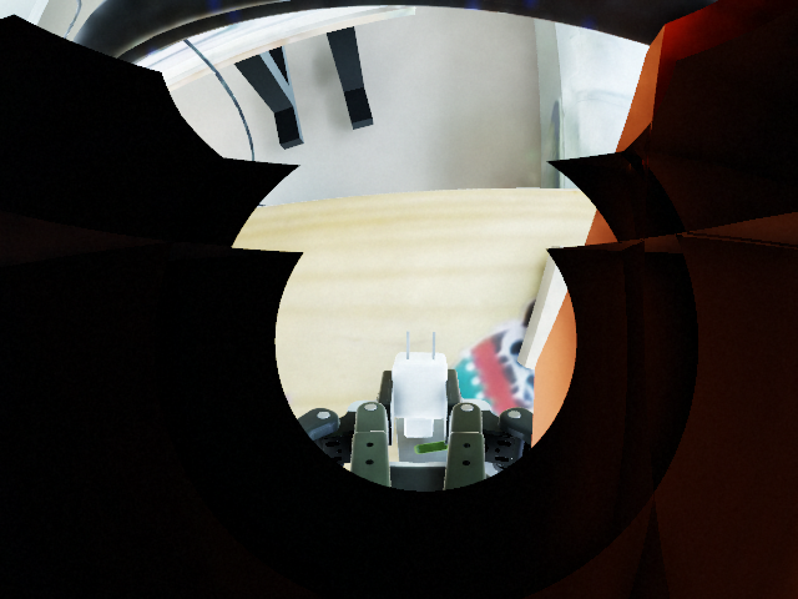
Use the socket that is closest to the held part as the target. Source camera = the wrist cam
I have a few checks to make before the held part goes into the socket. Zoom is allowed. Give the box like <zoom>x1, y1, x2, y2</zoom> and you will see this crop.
<zoom>360, 340, 490, 470</zoom>
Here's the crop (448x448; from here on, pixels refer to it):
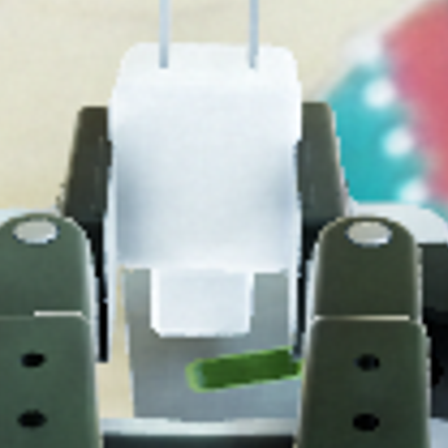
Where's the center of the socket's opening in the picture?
(248, 368)
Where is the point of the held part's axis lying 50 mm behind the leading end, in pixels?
(209, 16)
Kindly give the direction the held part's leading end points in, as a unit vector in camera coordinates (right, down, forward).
[-0.01, 0.99, 0.12]
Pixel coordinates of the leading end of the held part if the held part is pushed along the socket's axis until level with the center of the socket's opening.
(203, 353)
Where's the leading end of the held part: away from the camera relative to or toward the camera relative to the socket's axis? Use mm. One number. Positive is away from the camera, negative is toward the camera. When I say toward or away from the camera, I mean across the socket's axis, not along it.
6.7
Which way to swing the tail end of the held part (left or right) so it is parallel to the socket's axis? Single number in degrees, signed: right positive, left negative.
-8
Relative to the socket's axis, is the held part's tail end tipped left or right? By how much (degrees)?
right, 8°
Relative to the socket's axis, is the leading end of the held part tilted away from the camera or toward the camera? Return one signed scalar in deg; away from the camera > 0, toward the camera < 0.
1
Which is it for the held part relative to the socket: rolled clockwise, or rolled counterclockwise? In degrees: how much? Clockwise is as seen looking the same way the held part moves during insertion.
clockwise, 7°
